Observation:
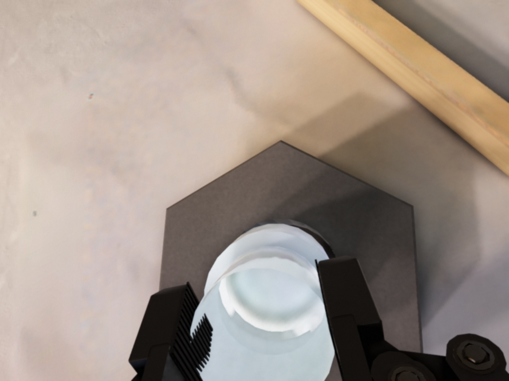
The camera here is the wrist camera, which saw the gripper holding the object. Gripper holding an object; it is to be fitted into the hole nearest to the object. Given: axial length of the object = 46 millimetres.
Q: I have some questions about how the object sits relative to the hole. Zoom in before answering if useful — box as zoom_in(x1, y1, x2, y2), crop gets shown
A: zoom_in(140, 111, 410, 381)
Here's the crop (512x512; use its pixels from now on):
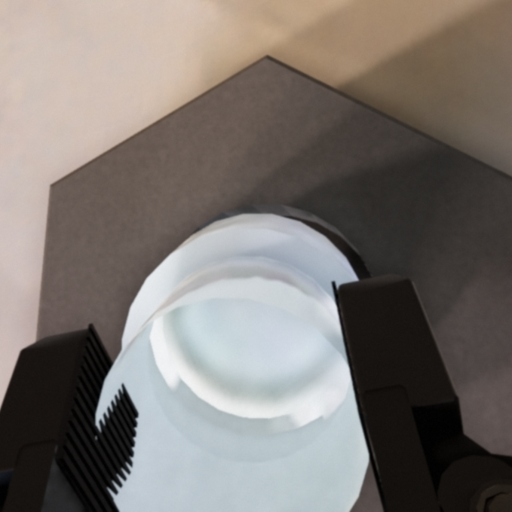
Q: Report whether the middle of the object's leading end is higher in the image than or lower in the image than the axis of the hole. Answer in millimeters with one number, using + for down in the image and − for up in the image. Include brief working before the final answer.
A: Leading end at (257, 321), hole at (261, 322)
Gap along the axis ≈ 5.0 mm
Pushed straight in, it lands at (262, 321)
Its miss has a component of 1.4 px up in the image
Scale that way ≈ 5.76 px/mm
Offset = 1.4 / 5.76 = 0.2 mm
So: -0.2
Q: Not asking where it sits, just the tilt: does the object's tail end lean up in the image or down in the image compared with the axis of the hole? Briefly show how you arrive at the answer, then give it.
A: Leading end at (257, 321)
30 mm back along its center line: (240, 387)
If it were straight, that would be at (215, 323)
The difference has a component of 64.8 px down in the image
At about 8.03 px/mm, that's 64.8 / 8.03 = 8.1 mm
Its tail end leans asin(8.1 / 30) = 16° that way, so its leading end points up in the image
So: down
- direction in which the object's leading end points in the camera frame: [0.13, -0.04, 0.99]
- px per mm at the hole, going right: 5.5
